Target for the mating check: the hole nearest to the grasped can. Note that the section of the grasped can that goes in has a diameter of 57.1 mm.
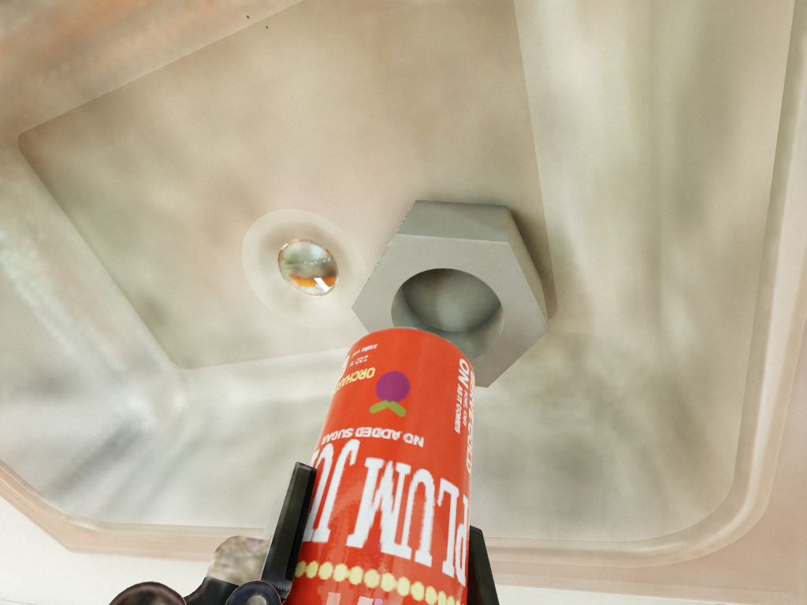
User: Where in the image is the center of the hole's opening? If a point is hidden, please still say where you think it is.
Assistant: (446, 318)

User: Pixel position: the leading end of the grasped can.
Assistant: (411, 362)

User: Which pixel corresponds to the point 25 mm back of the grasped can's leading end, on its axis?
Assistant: (402, 411)

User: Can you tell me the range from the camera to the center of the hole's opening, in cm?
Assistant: 20.6 cm

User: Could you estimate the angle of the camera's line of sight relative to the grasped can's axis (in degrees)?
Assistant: 52.5

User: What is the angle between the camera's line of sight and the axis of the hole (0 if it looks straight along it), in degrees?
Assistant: 34.6

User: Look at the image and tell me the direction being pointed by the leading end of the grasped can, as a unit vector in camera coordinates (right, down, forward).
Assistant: [0.16, -0.68, 0.72]

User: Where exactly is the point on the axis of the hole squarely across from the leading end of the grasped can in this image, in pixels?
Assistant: (436, 362)

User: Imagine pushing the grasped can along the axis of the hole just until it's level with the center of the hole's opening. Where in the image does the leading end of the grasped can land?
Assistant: (423, 319)

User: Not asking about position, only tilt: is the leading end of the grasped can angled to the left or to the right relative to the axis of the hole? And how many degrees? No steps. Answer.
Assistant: 4.1 degrees left

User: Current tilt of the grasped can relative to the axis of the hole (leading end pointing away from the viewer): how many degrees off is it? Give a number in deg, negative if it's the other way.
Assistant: -10.6

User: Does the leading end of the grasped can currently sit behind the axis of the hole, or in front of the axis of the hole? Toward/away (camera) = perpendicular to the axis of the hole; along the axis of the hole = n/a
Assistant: Behind

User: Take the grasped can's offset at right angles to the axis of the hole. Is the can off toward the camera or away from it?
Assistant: away
